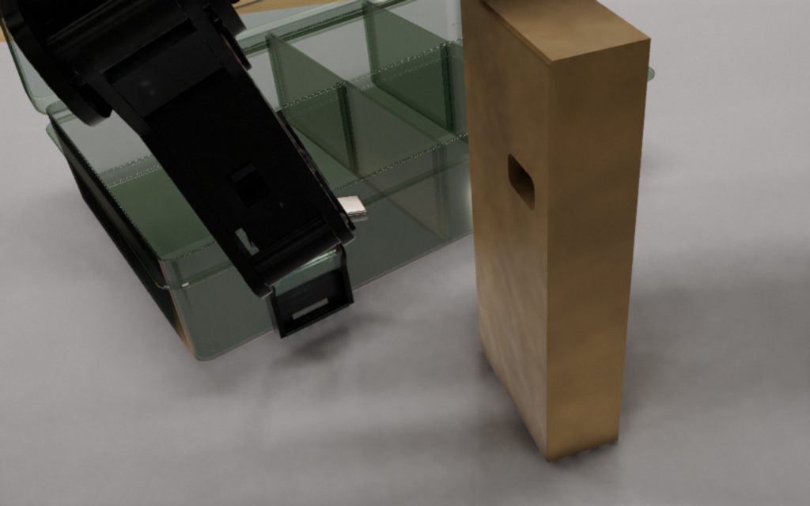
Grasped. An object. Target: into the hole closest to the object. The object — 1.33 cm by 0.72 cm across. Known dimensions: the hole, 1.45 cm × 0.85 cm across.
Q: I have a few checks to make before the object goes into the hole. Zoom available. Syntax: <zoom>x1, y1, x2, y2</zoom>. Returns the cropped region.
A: <zoom>290, 70, 570, 350</zoom>
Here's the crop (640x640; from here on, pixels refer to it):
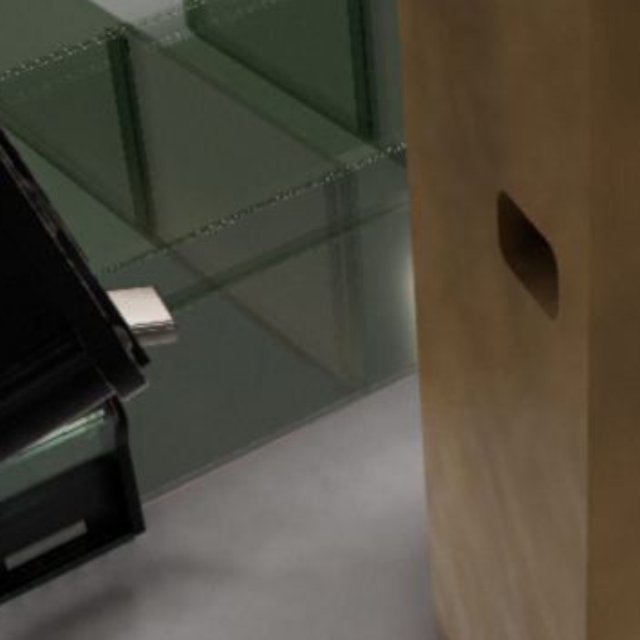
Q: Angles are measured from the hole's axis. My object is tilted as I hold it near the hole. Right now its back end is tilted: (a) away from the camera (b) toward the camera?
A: b
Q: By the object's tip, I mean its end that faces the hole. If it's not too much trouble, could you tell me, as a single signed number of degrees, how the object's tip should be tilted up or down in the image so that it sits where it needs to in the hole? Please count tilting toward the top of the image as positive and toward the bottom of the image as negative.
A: +7°
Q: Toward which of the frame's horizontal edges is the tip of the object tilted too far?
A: Toward the bottom edge
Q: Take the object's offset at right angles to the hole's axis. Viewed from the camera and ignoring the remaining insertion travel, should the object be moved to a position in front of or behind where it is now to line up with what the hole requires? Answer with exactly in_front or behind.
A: in_front
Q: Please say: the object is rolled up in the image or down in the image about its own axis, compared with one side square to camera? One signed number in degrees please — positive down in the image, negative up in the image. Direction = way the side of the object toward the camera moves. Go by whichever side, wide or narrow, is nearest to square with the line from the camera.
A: +34
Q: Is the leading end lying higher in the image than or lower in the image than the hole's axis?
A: Higher
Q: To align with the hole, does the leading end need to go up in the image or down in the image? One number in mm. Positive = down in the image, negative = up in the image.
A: +3
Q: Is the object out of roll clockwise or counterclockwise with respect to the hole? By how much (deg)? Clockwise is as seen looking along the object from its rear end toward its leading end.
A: Clockwise, 2°
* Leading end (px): [165, 312]
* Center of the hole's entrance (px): [527, 254]
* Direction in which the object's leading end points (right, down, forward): [0.93, -0.13, 0.34]
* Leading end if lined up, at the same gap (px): [180, 343]
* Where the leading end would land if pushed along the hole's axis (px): [505, 226]
